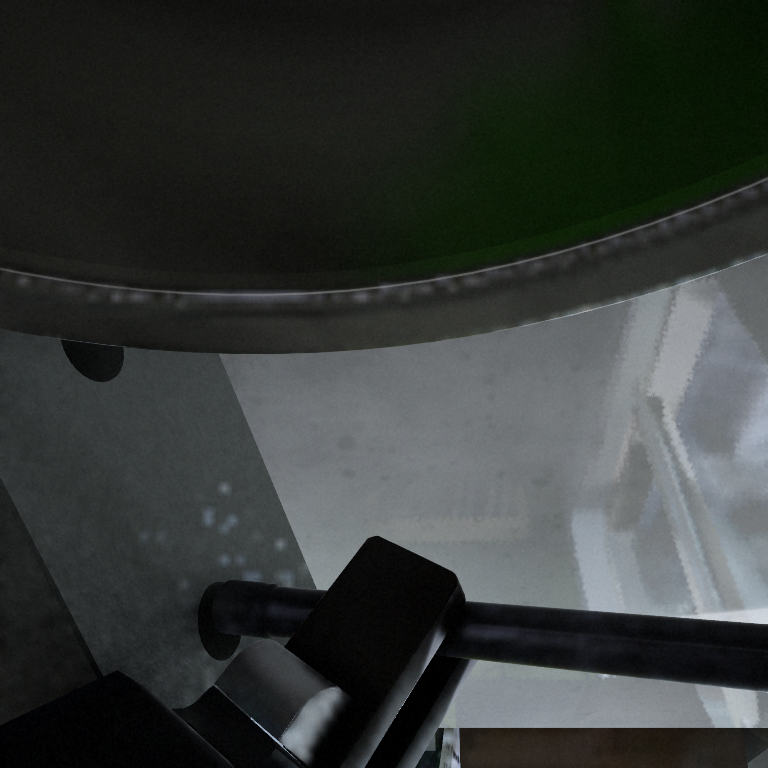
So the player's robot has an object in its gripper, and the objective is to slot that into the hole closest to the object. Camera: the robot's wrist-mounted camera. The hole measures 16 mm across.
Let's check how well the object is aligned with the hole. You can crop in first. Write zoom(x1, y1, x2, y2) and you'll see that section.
zoom(120, 510, 290, 680)
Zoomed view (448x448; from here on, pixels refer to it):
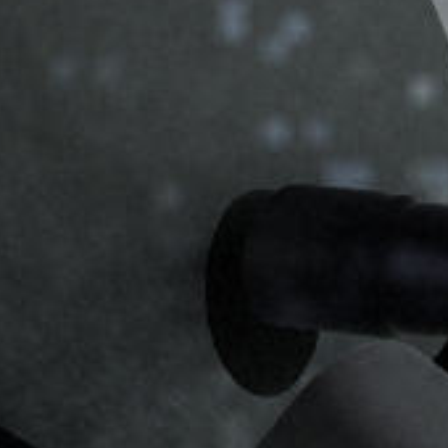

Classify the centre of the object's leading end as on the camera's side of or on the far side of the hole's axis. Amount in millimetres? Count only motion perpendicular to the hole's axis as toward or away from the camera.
1.6 mm to the camera's side

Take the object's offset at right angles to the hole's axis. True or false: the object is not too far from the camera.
True

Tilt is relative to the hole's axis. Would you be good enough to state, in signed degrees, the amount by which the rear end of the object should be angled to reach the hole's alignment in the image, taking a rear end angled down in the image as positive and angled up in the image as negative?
-13°

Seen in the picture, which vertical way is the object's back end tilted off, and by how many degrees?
Down, 13°

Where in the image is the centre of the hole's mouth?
(266, 290)

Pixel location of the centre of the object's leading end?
(281, 252)

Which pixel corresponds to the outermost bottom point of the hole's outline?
(276, 396)

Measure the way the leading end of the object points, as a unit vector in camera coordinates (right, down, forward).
[-0.93, 0.04, 0.37]

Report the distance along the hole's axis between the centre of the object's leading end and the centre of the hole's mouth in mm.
2.9 mm

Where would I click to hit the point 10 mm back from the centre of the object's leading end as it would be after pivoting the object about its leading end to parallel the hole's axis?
(388, 232)

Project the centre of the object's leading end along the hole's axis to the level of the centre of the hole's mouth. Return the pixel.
(251, 258)
